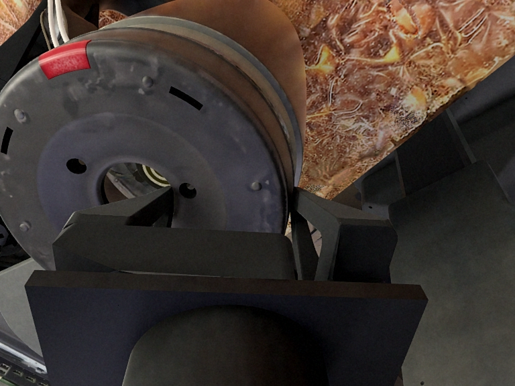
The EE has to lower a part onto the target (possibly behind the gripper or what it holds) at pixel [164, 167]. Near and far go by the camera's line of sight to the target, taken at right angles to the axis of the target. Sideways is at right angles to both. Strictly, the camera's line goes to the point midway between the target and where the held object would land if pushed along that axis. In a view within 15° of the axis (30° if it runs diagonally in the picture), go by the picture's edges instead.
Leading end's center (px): (152, 178)
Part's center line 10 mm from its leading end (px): (145, 186)
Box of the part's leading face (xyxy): [13, 26, 294, 285]
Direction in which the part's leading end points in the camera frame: [0.12, -0.49, 0.86]
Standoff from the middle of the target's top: 9.6 mm
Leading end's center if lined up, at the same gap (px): (157, 176)
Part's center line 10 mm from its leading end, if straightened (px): (145, 188)
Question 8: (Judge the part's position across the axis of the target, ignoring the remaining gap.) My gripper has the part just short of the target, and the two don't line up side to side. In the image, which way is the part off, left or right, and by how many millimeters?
Left, 1.8 mm
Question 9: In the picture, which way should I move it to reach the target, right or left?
right
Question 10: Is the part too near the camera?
No
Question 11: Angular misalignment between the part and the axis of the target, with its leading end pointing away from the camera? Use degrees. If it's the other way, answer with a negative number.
6
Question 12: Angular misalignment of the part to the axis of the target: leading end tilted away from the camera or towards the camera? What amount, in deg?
Away, 6 degrees
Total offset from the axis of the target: 3.5 mm
